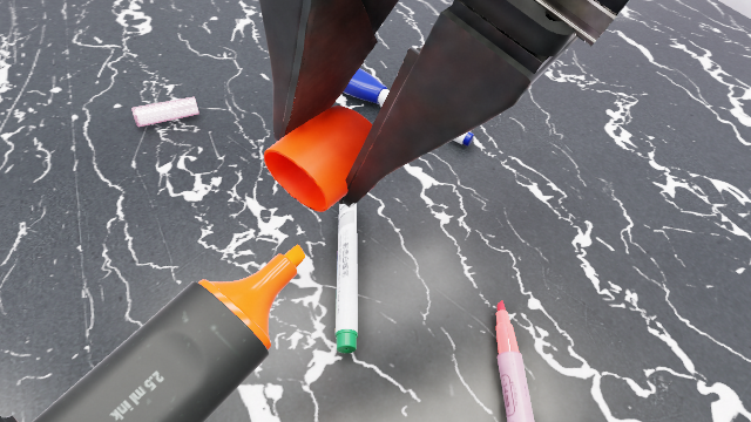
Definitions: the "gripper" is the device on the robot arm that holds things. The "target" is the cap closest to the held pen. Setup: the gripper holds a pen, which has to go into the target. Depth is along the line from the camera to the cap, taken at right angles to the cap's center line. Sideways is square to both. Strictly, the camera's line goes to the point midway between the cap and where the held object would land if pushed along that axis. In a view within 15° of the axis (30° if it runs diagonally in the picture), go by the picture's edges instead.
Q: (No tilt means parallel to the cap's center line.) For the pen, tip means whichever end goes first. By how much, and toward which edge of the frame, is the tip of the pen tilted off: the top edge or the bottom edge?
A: 2° toward the top edge

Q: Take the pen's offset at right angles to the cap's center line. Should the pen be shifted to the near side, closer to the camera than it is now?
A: No

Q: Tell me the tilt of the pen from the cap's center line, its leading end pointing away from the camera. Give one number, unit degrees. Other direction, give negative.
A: -4

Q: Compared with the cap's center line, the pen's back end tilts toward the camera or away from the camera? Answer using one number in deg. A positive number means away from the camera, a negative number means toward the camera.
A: 4

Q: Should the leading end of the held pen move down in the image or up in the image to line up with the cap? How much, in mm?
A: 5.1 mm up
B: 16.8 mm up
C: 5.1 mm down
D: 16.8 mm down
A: B

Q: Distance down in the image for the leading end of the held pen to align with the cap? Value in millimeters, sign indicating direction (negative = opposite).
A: -16.8

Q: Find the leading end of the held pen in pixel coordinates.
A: [303, 248]

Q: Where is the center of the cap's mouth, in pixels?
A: [295, 181]

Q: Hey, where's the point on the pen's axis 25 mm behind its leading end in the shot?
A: [237, 311]

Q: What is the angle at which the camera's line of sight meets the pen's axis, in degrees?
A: 69

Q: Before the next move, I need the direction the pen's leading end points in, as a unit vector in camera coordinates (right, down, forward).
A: [0.61, -0.61, 0.50]

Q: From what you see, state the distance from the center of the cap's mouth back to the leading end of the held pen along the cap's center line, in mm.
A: 14.1

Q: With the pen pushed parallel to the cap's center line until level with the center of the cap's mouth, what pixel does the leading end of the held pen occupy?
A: [334, 220]

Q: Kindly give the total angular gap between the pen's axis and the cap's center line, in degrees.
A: 4
